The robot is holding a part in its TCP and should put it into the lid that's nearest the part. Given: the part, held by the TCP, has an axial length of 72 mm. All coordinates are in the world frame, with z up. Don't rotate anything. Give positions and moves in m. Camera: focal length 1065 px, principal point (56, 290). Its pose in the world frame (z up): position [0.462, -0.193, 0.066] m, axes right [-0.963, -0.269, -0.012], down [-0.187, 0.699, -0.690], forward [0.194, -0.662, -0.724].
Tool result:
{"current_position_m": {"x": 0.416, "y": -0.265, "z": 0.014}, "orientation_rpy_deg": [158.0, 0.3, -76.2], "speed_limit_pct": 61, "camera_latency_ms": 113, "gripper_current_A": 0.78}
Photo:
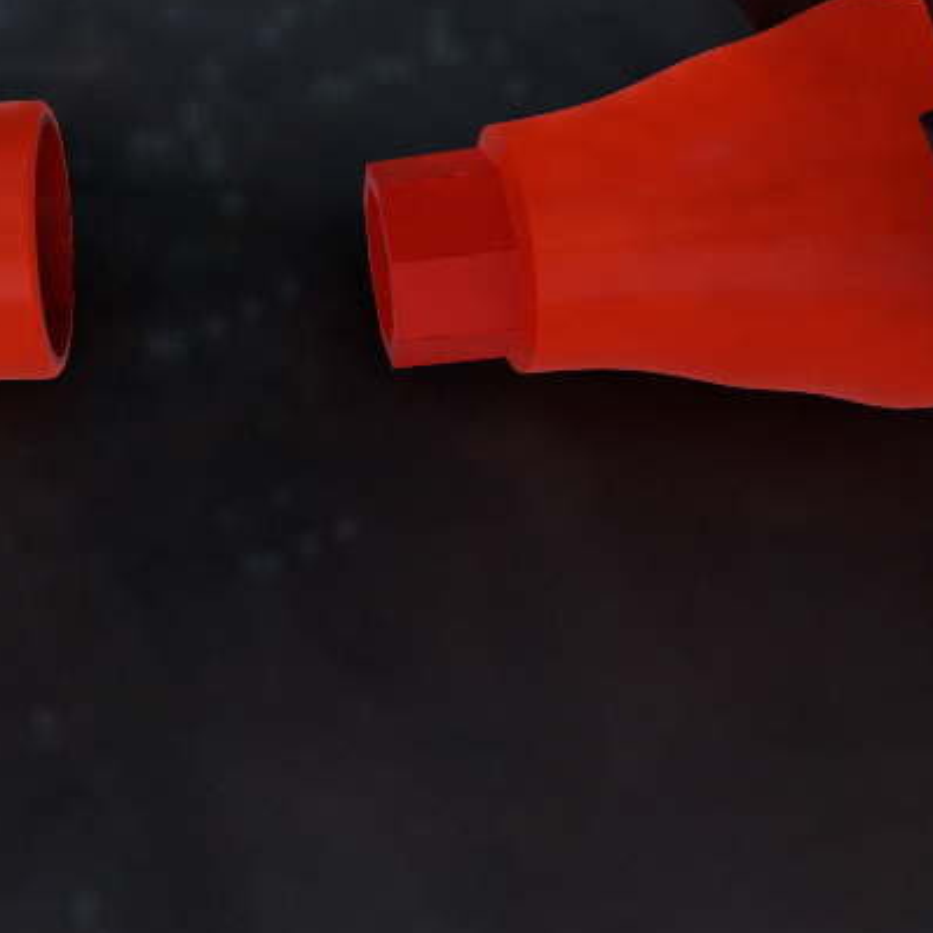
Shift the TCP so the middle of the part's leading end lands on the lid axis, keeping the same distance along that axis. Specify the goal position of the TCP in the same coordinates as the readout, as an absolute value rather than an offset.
{"x": 0.416, "y": -0.262, "z": 0.021}
